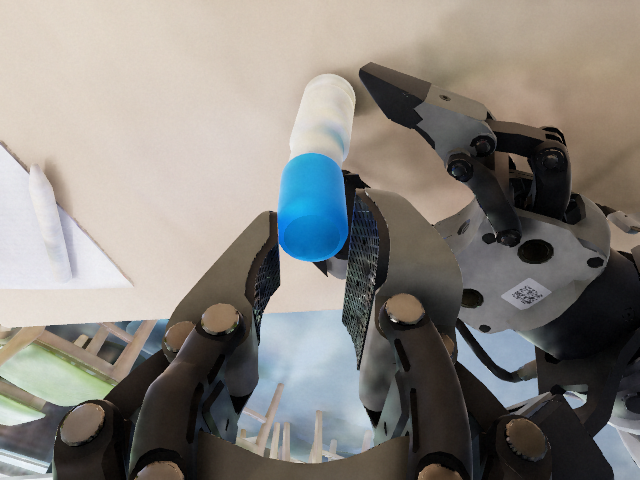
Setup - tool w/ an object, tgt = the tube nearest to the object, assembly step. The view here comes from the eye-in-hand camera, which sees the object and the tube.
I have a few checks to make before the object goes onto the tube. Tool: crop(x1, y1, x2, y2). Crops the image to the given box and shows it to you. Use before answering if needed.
crop(230, 100, 390, 260)
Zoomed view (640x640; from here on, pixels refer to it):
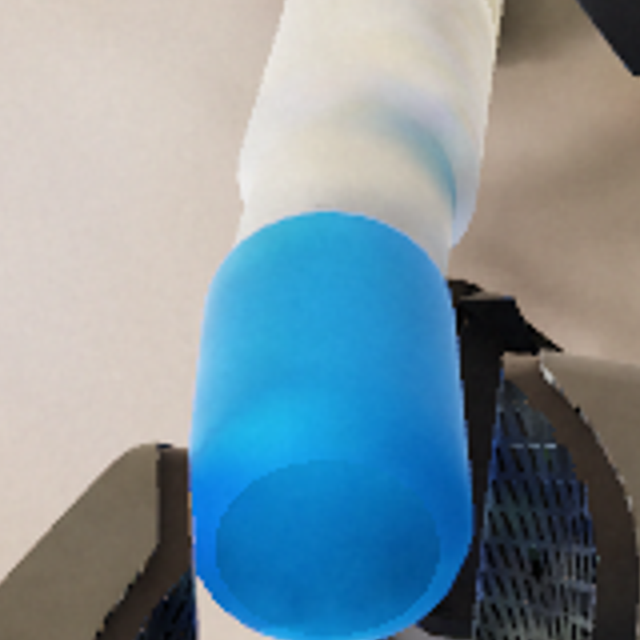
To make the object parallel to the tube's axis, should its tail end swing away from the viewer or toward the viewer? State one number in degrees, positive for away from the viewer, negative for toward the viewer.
+10
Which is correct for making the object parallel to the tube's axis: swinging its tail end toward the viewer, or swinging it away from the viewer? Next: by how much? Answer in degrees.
10 degrees away
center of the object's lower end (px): [328, 323]
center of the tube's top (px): [336, 284]
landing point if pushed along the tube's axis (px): [336, 286]
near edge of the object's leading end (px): [350, 210]
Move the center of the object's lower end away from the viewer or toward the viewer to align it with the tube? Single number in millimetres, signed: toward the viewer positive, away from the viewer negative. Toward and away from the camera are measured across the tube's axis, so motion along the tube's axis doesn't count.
+0.2
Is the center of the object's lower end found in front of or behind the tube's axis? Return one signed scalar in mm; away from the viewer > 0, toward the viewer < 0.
+0.2
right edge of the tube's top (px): [442, 308]
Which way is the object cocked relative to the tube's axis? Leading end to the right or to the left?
left
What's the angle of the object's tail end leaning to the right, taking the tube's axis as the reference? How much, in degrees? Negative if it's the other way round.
+6
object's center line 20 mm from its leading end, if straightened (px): [298, 463]
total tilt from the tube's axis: 11 degrees
